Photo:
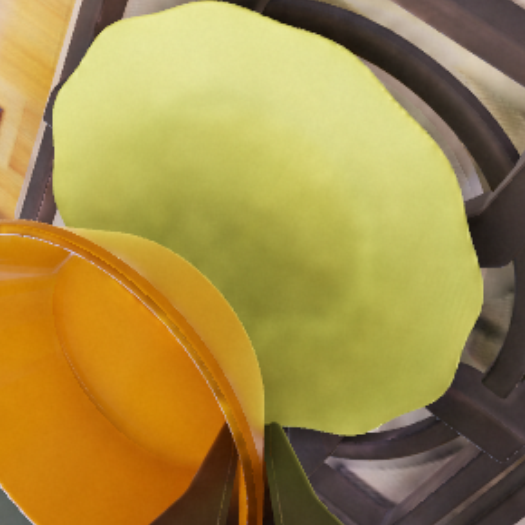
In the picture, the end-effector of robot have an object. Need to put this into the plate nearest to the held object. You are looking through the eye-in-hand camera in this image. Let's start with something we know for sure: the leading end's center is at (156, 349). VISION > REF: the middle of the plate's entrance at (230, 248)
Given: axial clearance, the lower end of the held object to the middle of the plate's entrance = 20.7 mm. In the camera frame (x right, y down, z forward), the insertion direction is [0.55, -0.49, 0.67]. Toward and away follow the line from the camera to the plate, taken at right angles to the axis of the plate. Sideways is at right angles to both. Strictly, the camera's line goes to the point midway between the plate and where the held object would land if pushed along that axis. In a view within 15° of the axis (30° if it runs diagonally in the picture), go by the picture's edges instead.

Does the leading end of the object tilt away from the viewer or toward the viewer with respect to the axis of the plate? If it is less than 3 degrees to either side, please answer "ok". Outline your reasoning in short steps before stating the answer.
If it were straight, the object would be seen about 51° from end-on
It's seen about 51° from end-on
Its rear end leans 51 - 51 = 0°
Answer: ok
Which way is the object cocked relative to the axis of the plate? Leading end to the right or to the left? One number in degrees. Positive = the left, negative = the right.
-4
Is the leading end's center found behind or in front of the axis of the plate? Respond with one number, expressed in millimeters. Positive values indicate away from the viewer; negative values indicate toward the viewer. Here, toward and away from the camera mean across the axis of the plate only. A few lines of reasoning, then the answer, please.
Leading end at (156, 349), plate at (230, 248)
Gap along the axis ≈ 20.7 mm
Pushed straight in, it lands at (207, 297)
Its miss has a component of 51.8 px away from the viewer
Scale that way ≈ 3.3 px/mm
Offset = 51.8 / 3.3 = 15.7 mm
Answer: +15.7
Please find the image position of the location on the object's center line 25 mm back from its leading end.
(77, 417)
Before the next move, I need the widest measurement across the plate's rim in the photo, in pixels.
383 px
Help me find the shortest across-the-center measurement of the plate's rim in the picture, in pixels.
286 px
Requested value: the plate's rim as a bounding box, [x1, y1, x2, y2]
[78, 65, 419, 403]
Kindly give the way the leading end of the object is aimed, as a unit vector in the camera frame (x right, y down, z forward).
[0.60, -0.44, 0.67]
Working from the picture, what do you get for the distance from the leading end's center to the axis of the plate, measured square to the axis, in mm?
16.2 mm
